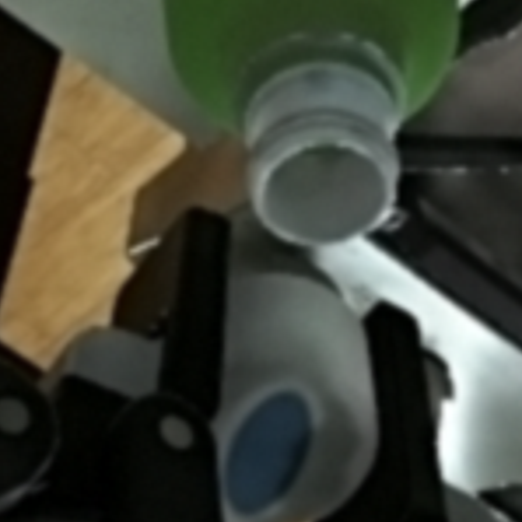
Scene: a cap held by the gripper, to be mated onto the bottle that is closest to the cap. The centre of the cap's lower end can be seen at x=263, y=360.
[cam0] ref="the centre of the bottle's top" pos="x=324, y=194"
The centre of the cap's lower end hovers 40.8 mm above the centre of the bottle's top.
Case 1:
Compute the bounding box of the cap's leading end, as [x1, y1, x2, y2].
[157, 272, 366, 443]
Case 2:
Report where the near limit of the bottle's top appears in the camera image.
x=324, y=136
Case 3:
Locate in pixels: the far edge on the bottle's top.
x=324, y=248
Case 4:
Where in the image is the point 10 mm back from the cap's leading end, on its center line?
x=265, y=413
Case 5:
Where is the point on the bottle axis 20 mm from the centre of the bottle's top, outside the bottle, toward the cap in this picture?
x=328, y=280
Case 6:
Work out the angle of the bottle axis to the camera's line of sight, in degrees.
43
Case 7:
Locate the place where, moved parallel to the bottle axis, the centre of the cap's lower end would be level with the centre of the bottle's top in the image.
x=266, y=166
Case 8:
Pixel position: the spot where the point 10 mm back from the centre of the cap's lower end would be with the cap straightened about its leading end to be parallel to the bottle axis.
x=262, y=421
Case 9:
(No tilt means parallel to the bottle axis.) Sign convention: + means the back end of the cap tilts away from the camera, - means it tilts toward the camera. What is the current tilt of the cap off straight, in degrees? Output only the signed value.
-8
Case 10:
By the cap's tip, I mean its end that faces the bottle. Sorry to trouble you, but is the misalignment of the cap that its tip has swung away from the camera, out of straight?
Yes
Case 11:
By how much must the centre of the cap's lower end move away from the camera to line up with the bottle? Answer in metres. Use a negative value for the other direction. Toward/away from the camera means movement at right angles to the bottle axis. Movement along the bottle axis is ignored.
0.0068
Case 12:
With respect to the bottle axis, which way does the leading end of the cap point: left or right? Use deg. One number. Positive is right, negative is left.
-3
